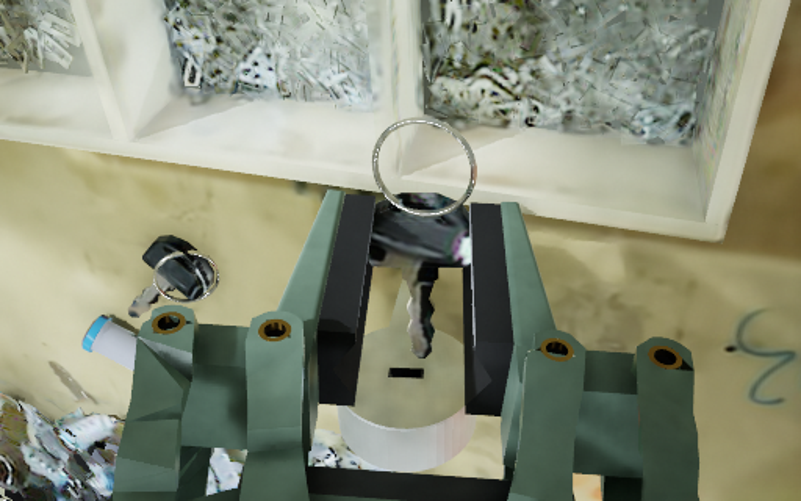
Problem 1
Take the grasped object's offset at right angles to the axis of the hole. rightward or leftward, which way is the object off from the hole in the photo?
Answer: rightward
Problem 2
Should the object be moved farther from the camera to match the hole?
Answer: Yes
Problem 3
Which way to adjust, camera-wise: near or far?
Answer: Far.
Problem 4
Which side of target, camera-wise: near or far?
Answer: Near.
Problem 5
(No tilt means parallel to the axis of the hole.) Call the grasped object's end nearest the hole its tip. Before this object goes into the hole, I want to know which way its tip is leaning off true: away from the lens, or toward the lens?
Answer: Away from the lens
